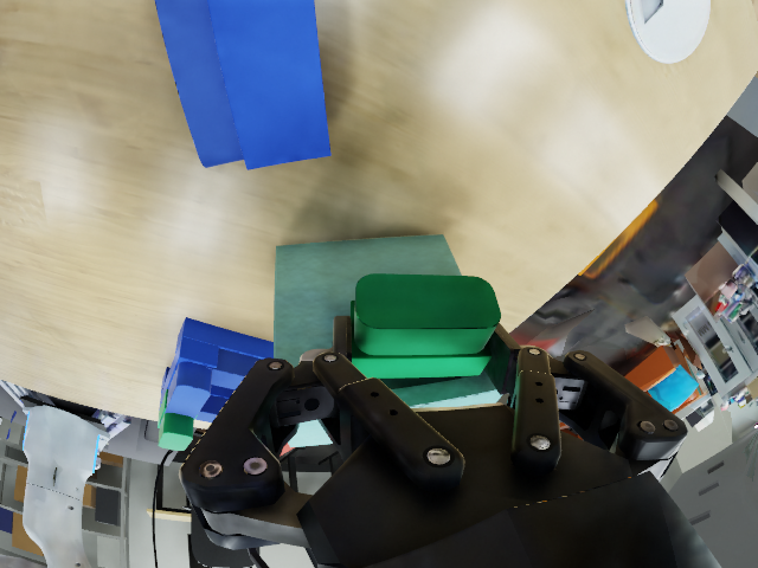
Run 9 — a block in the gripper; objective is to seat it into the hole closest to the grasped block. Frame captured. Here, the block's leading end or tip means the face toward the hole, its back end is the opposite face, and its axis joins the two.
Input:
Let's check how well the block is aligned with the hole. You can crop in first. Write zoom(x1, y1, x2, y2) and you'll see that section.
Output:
zoom(280, 230, 540, 490)
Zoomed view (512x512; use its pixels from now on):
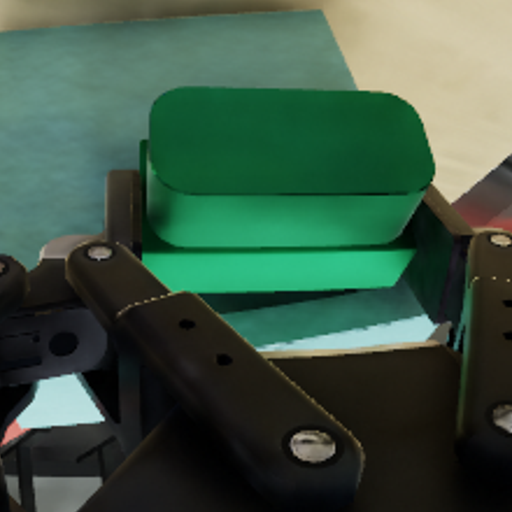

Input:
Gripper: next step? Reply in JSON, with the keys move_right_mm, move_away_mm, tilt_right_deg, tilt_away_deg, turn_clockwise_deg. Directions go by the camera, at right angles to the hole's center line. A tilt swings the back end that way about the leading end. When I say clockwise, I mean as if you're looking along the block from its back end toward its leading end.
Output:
{"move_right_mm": -2.1, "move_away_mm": -1.9, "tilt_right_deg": -1, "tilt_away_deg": 1, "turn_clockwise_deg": -8}

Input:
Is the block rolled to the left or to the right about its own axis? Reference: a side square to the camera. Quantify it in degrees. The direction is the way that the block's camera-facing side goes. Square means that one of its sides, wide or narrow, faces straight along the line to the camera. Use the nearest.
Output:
21° right

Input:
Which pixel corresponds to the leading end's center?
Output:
[264, 235]

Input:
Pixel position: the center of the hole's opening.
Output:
[252, 246]

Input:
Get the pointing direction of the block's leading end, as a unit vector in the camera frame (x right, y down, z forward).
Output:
[-0.08, 0.65, 0.75]

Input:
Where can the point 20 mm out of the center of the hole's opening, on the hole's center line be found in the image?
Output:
[264, 203]

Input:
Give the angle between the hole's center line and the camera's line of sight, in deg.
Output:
31

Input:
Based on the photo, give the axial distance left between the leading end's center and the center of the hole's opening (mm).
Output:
3.6

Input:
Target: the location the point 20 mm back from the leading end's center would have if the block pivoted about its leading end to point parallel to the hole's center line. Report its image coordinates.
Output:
[278, 190]

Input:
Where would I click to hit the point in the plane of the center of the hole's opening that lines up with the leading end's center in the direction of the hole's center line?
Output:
[262, 242]
